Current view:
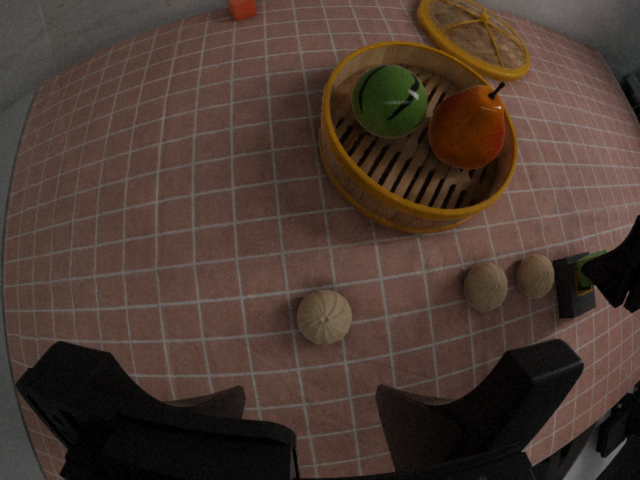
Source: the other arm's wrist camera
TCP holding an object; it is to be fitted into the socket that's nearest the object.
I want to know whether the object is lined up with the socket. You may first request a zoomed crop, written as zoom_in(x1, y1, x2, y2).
zoom_in(520, 210, 620, 310)
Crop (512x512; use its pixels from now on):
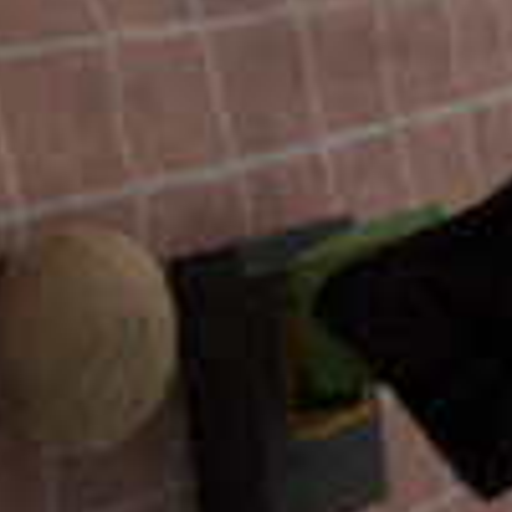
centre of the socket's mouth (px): [324, 352]
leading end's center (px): [333, 309]
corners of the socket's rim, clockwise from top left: [278, 295], [348, 272], [365, 405], [296, 434]
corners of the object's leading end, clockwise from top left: [284, 263], [349, 226], [378, 352], [314, 396]
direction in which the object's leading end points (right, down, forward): [-0.03, 0.20, 0.98]
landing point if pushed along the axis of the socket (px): [312, 312]
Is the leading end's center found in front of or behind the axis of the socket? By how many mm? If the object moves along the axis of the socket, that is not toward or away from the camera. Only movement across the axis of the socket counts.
Hard to tell from this view: probably between 6.0 mm in front and 5.0 mm behind. I'd look again from closer, or from another side.
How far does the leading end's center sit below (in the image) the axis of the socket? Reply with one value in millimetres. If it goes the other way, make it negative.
-10.5
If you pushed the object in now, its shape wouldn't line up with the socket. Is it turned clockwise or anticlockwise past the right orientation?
It's turned anticlockwise past it.
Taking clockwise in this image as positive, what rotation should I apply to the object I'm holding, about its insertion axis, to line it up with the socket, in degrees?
+8°
